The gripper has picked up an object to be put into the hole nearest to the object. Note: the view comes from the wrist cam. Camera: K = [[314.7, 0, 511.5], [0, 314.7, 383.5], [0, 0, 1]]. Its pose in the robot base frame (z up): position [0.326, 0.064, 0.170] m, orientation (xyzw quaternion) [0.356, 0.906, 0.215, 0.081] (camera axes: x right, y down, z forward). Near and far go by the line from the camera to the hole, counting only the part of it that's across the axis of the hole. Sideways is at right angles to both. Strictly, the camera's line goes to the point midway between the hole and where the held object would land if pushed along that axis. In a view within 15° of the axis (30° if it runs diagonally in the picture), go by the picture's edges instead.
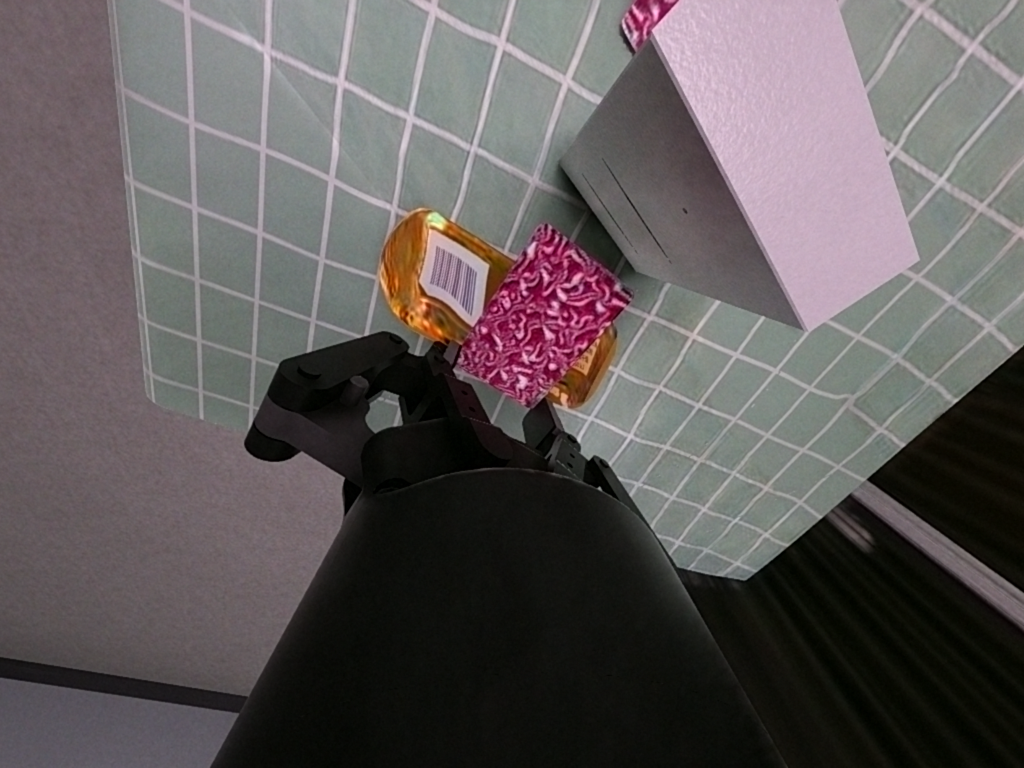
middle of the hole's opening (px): (638, 215)
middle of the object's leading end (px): (592, 258)
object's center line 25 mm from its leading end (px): (558, 302)
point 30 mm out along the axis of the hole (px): (584, 264)
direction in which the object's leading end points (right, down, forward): [0.55, -0.69, -0.47]
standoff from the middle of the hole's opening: 26 mm
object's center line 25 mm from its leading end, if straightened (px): (550, 296)
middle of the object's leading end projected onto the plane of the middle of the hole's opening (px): (640, 214)
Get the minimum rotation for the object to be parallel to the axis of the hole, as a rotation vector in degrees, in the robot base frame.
[0, -7, -13]
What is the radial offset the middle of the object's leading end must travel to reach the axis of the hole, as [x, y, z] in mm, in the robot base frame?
[0.0, 0.1, -1.9]
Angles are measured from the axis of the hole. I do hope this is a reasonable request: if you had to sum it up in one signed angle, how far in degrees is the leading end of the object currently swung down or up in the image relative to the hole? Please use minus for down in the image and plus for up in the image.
+11°
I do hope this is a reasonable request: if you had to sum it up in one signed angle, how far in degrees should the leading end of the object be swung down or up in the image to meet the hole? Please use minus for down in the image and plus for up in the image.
-11°
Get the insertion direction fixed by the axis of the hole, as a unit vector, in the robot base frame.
[-1.00, 0.00, 0.00]
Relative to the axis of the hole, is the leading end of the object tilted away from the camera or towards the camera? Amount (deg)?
10° towards
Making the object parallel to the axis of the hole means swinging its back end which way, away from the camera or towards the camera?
towards
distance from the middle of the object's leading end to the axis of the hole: 2 mm
